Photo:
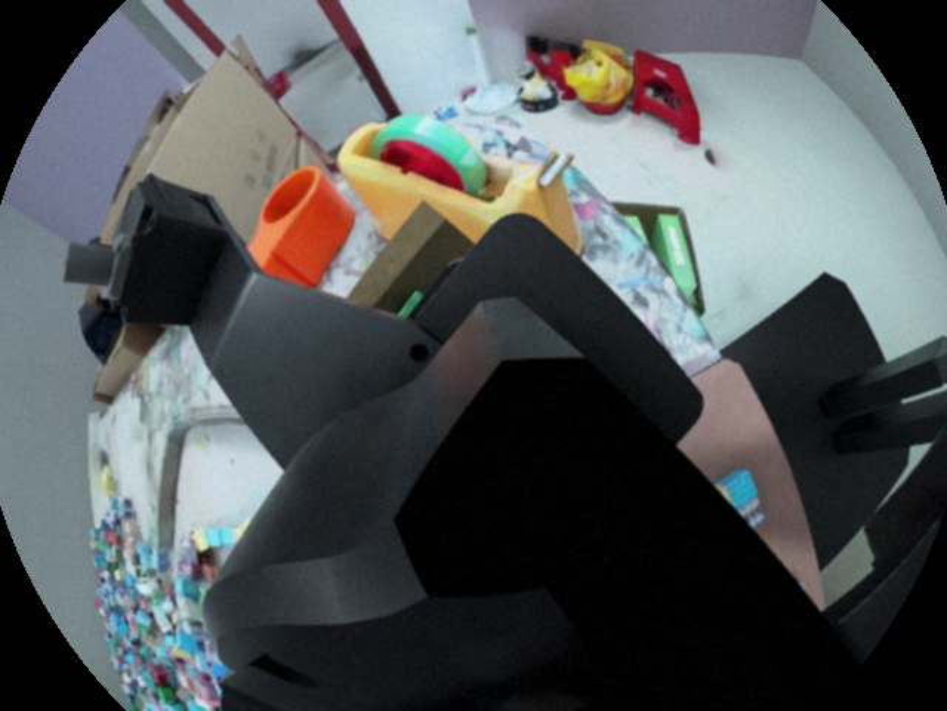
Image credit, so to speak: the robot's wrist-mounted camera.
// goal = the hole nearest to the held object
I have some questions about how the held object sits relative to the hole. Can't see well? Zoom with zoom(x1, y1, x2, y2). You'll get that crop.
zoom(330, 220, 480, 370)
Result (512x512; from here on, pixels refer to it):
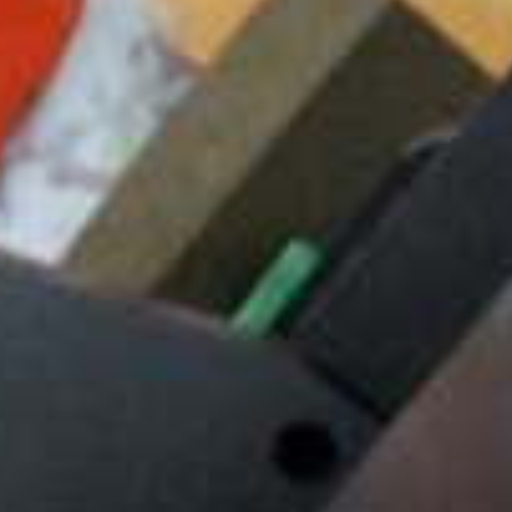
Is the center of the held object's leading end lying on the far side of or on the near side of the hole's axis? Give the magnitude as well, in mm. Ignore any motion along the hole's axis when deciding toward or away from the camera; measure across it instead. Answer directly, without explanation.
near side, 4 mm
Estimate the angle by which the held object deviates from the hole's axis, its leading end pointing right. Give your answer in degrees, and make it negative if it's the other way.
-3.6
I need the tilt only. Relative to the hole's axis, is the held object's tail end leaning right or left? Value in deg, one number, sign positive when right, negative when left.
3.6
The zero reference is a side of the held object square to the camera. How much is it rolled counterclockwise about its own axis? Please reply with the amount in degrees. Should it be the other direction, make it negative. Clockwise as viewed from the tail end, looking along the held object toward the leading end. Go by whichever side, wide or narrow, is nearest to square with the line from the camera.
15.1
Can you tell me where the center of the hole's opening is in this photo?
(287, 302)
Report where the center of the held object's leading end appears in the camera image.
(288, 303)
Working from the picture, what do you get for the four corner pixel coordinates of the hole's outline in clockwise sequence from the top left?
(291, 232), (366, 267), (284, 364), (204, 340)
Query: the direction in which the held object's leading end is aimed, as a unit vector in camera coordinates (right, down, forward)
[-0.68, -0.66, 0.32]
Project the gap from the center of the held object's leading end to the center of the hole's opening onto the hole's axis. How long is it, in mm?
3 mm
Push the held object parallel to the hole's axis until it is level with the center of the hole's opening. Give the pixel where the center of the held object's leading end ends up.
(278, 291)
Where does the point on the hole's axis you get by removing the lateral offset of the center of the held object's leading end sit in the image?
(297, 313)
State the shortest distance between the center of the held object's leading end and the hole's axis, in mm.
4 mm
